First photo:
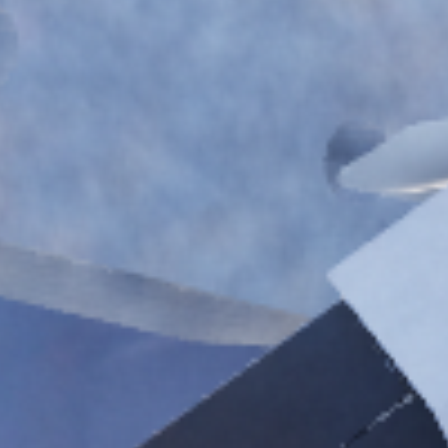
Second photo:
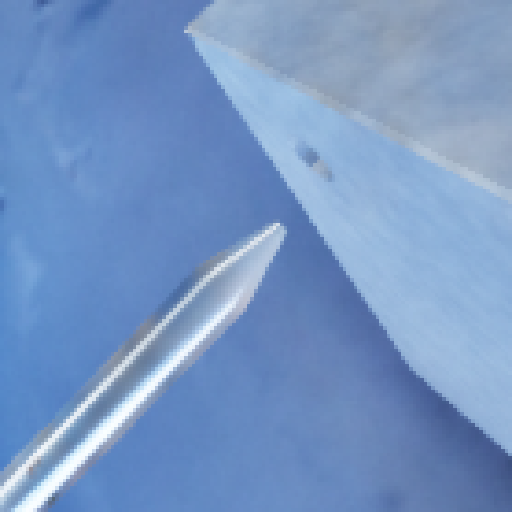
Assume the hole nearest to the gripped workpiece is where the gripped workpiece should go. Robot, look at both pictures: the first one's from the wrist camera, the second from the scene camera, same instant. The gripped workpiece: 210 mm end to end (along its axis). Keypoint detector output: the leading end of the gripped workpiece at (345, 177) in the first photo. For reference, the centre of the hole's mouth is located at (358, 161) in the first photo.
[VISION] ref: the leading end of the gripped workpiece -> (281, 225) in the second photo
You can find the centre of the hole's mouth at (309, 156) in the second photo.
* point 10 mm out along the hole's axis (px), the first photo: (445, 162)
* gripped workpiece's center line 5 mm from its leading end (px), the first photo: (392, 170)
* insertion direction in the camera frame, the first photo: [-0.80, 0.01, 0.60]
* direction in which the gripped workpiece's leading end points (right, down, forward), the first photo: [-0.83, 0.12, 0.55]
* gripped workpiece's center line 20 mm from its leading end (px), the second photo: (131, 377)
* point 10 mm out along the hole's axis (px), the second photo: (235, 223)
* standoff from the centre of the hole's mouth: 8 mm
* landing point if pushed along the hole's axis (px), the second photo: (346, 167)
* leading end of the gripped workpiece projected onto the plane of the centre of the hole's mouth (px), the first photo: (277, 177)

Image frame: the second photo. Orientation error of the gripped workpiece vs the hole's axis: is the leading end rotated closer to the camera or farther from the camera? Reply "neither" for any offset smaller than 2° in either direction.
closer

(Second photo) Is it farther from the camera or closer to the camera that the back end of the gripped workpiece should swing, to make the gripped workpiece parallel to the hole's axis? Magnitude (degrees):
6.2° closer

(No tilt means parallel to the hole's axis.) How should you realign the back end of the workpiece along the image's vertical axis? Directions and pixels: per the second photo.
Tilt it up

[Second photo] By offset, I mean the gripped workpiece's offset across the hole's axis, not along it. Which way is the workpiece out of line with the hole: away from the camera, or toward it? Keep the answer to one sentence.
It is out of line toward the camera.

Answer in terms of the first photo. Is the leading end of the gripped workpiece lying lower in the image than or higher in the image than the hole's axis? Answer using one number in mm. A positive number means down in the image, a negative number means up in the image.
1

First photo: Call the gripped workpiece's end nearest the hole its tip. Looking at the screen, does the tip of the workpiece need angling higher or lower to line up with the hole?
Higher

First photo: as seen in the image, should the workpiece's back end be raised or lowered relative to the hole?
it should be lowered.
